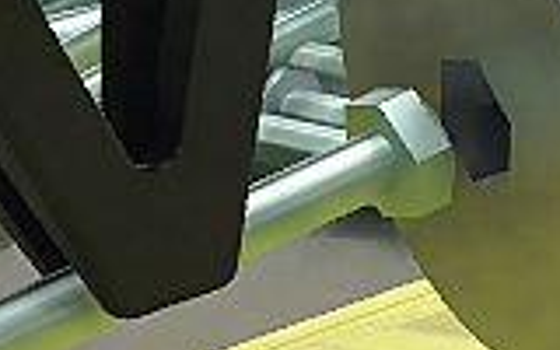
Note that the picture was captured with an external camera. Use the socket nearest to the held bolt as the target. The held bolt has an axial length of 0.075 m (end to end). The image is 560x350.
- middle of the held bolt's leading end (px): (420, 142)
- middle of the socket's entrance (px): (474, 122)
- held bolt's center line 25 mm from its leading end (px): (230, 231)
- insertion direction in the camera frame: [0.89, -0.29, 0.37]
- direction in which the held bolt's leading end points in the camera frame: [0.84, -0.36, 0.40]
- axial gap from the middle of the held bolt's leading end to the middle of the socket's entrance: 6.6 mm
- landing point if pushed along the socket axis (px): (472, 124)
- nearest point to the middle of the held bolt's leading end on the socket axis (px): (422, 140)
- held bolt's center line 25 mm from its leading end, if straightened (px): (218, 212)
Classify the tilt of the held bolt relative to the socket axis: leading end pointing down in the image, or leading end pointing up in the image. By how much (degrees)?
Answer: 5 degrees up
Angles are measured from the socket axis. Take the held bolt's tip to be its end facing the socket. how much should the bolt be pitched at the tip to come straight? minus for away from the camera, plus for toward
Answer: +2°
